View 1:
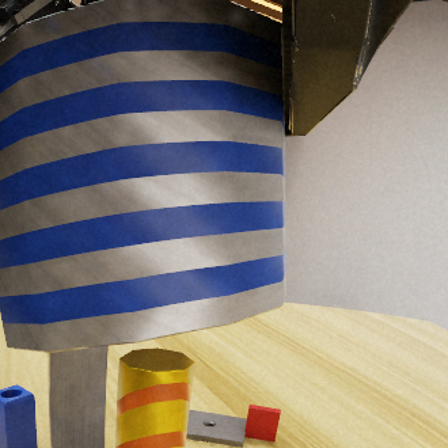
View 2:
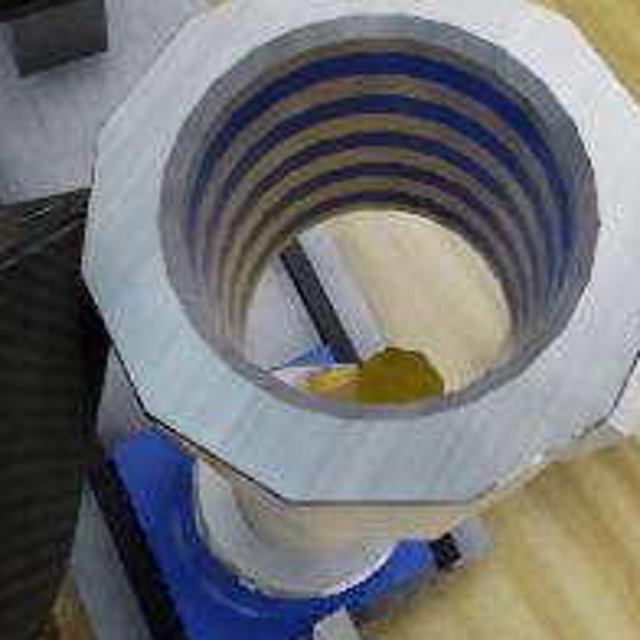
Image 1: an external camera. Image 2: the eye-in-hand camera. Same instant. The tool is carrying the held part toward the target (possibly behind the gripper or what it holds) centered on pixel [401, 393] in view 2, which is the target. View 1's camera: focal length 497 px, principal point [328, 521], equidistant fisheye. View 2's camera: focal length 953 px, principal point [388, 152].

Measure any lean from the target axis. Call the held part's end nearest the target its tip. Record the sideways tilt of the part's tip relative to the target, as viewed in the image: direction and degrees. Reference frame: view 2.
Right, 13°
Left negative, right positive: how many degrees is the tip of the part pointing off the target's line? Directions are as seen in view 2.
13°
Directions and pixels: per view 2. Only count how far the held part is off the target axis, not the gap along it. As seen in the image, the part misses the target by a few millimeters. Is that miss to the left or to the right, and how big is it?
To the left, 4 mm
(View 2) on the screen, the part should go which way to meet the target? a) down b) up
a
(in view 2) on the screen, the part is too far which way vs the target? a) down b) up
b
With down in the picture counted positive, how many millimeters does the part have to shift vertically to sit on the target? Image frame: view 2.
5 mm
